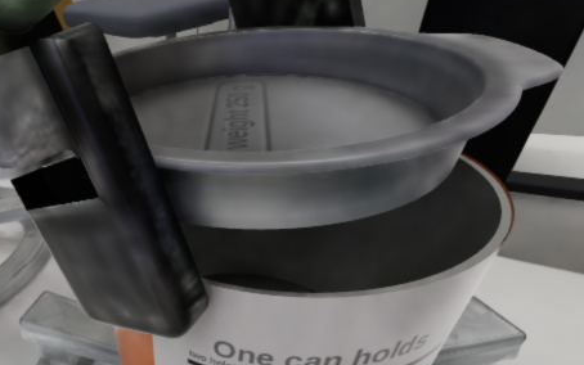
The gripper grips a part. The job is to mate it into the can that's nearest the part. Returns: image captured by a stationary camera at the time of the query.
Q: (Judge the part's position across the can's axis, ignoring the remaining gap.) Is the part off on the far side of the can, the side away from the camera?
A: Yes
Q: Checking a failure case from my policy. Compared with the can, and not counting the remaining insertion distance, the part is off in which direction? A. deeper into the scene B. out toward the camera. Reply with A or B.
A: A
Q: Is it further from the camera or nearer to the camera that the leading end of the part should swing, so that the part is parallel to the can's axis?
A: Nearer
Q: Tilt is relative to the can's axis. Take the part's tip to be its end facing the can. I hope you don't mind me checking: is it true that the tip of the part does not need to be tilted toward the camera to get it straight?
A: No
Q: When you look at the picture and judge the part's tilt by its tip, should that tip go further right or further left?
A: The tip should go further right.
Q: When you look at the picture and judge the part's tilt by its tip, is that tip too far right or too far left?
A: The tip is too far left.
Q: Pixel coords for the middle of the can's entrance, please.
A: (270, 179)
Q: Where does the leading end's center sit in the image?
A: (238, 130)
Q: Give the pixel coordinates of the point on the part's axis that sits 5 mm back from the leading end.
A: (241, 101)
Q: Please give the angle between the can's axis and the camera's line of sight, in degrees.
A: 64°
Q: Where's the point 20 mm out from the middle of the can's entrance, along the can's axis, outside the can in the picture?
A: (287, 56)
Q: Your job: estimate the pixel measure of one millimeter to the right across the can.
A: 6.0
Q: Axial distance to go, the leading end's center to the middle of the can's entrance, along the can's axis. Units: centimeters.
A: 0.84 cm
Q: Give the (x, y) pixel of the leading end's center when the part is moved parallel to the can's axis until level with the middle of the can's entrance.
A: (234, 175)
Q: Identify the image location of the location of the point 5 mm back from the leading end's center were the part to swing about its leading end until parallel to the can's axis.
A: (240, 101)
